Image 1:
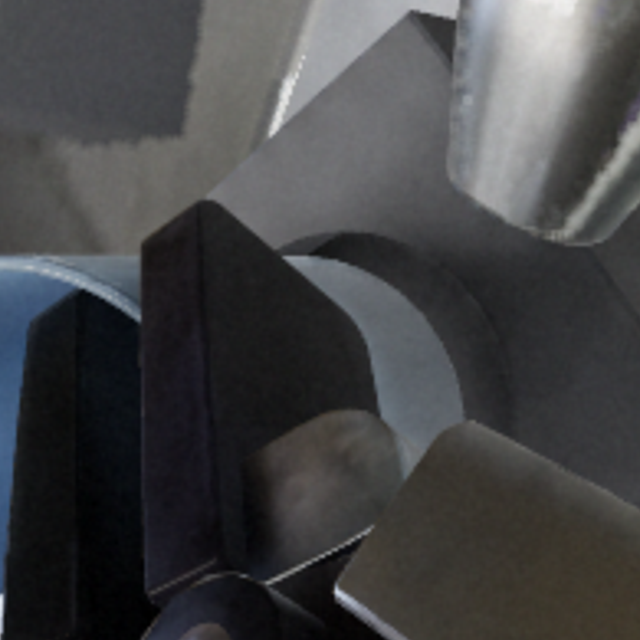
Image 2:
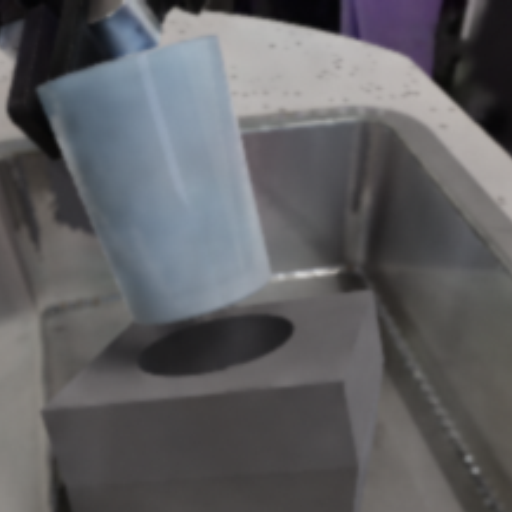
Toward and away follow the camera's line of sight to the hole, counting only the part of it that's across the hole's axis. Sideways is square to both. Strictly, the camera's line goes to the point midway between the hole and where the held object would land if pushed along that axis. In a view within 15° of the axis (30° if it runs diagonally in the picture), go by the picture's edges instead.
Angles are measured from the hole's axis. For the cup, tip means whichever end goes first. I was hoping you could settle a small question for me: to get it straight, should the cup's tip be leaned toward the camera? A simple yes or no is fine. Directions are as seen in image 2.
No
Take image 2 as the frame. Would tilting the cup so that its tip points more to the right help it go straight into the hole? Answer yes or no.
no
